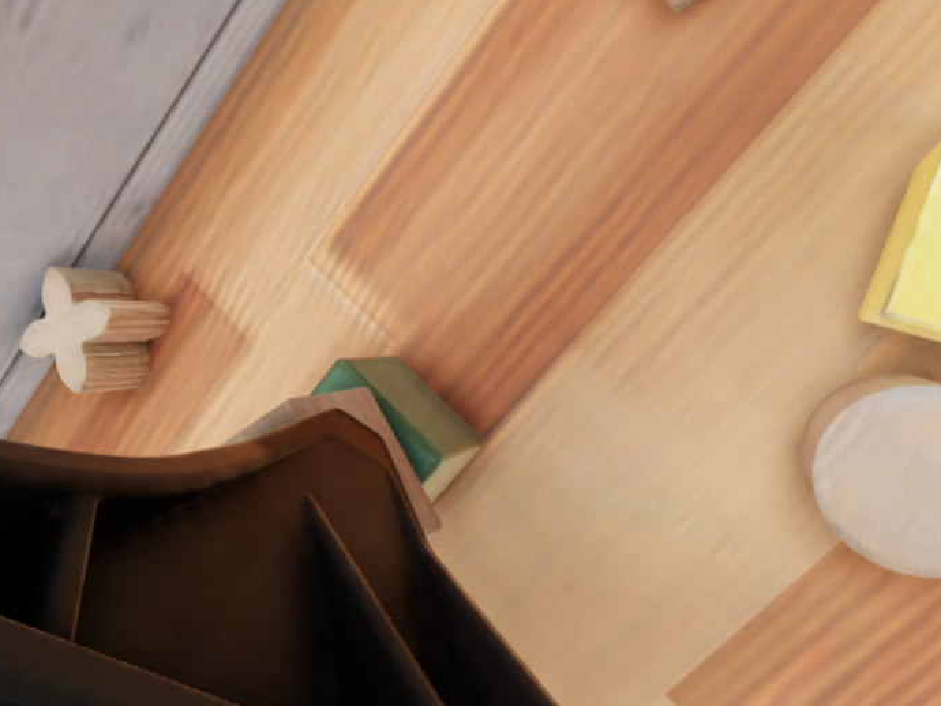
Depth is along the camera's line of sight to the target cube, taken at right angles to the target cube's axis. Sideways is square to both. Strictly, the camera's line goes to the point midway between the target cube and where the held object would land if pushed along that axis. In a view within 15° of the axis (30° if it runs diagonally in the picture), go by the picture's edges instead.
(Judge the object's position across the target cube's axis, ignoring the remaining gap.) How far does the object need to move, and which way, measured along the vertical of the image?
5.9 mm toward the top
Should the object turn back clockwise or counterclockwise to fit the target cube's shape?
counterclockwise
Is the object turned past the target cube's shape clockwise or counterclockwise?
clockwise
